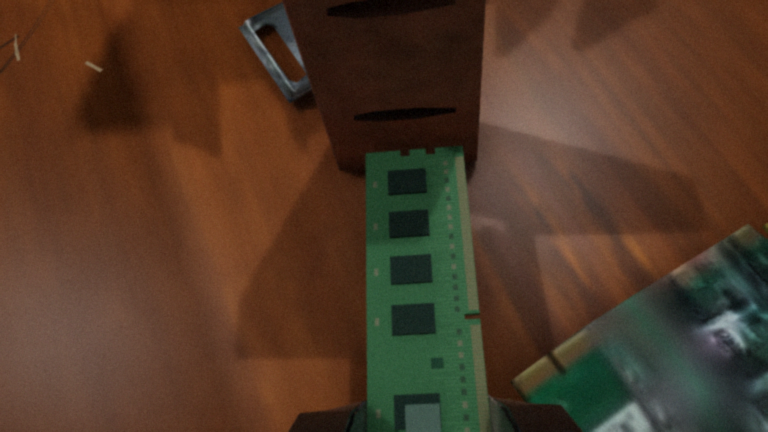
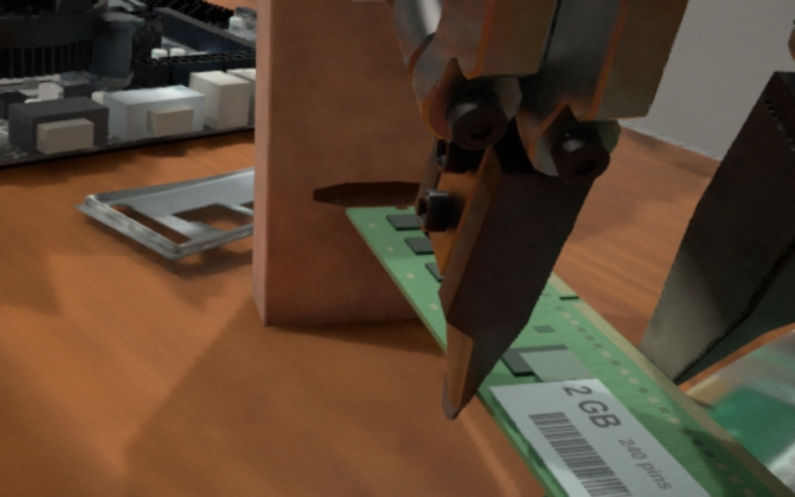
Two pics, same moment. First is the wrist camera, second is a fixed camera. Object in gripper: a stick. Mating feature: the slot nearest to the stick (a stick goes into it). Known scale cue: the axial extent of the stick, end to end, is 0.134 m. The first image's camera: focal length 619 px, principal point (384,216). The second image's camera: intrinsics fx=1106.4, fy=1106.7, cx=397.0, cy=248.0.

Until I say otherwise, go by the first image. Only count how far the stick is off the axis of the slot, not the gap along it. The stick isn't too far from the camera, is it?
No, it isn't.

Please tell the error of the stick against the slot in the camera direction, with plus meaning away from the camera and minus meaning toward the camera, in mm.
-2.1 mm

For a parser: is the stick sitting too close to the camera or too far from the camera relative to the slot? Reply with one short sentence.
It is too close to the camera.

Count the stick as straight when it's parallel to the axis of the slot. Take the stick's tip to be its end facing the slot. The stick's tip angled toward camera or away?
away

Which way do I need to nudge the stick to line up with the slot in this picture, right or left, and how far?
Left, 2.5 mm

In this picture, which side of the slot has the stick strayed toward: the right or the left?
It has strayed toward the right.
